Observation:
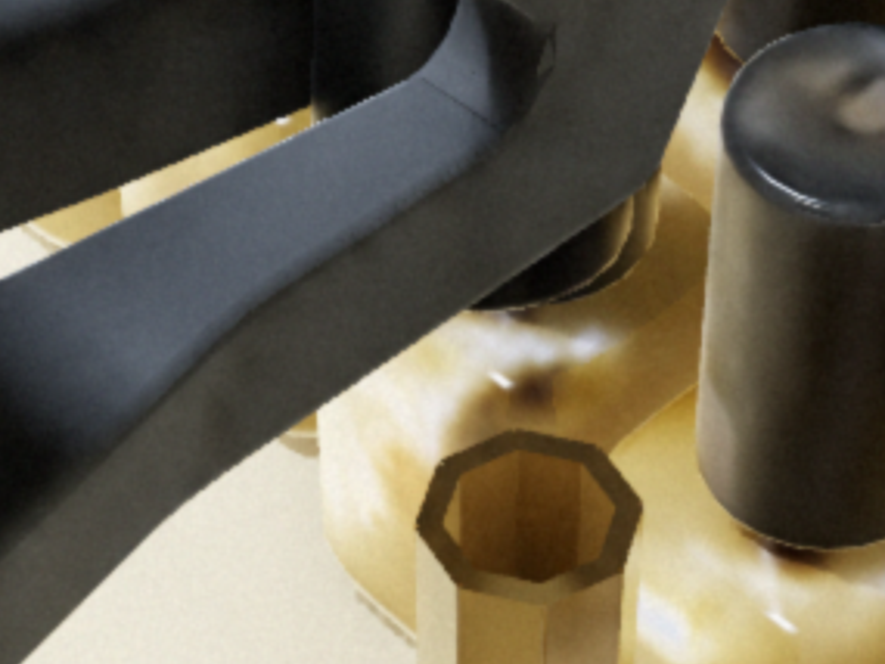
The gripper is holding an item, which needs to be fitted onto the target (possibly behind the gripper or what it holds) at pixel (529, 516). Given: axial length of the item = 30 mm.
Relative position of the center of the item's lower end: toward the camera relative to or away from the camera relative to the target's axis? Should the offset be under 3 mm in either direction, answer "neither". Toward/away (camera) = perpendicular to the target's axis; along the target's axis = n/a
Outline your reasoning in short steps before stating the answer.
Leading end at (470,221), target at (529,516)
Gap along the axis ≈ 16.3 mm
Pushed straight on, it lands at (470,435)
Its miss has a component of 80.3 px away from the camera
Scale that way ≈ 14.73 px/mm
Offset = 80.3 / 14.73 = 5.5 mm
Answer: Away
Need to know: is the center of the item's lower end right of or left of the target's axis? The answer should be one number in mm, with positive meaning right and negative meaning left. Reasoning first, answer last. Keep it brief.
Leading end at (470,221), target at (529,516)
Gap along the axis ≈ 16.3 mm
Pushed straight on, it lands at (470,435)
Its miss has a component of 59.4 px left
Scale that way ≈ 19.18 px/mm
Offset = 59.4 / 19.18 = 3.1 mm
Answer: -3.1
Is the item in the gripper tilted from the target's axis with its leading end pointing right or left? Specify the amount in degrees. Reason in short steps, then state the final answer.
Leading end at (470,221)
10 mm back along its center line: (479,51)
If it were straight, that would be at (471,73)
The difference has a component of 7.8 px right
At about 21.26 px/mm, that's 7.8 / 21.26 = 0.4 mm
Its tail end leans asin(0.4 / 10) = 2° that way, so its leading end points left
Answer: Left, 2°
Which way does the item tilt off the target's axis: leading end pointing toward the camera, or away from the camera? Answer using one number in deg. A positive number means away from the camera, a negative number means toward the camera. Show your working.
If it were straight, the item would be seen about 44° from end-on
It's seen about 53° from end-on
Its tail end leans 53 - 44 = 9° away from the camera, so its leading end points toward the camera
Answer: -9
